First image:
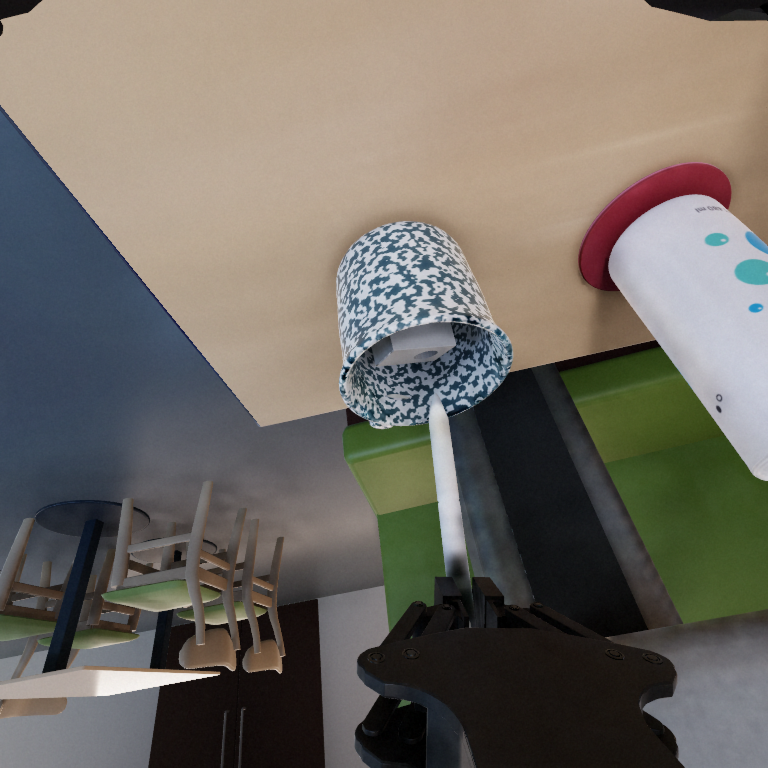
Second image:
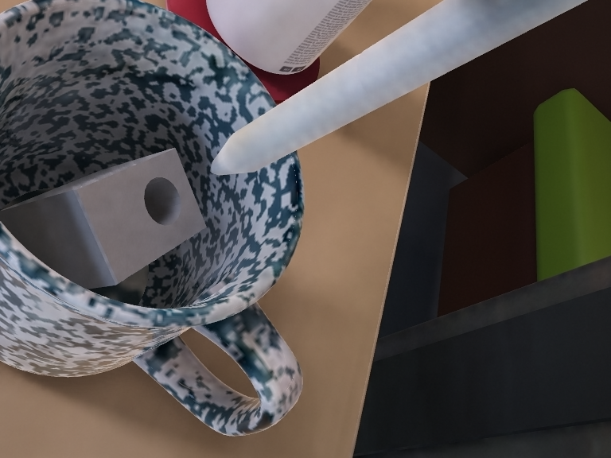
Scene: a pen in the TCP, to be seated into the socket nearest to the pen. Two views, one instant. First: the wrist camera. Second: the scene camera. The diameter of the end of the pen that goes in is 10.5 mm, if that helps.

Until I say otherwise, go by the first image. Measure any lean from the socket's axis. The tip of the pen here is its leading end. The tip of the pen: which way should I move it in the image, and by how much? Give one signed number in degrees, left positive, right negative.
6°
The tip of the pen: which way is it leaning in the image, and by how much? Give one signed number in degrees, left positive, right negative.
-6°
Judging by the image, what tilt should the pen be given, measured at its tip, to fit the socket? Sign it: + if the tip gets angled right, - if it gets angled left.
-6°
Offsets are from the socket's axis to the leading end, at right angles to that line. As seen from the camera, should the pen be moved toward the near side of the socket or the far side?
far
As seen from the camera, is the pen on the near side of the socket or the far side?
near
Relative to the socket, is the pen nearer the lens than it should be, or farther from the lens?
Nearer
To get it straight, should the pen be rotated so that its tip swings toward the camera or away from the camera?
Toward the camera
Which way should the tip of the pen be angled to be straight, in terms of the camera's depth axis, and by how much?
Toward the camera, 16°
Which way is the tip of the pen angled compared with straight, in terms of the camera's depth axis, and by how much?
Away from the camera, 16°
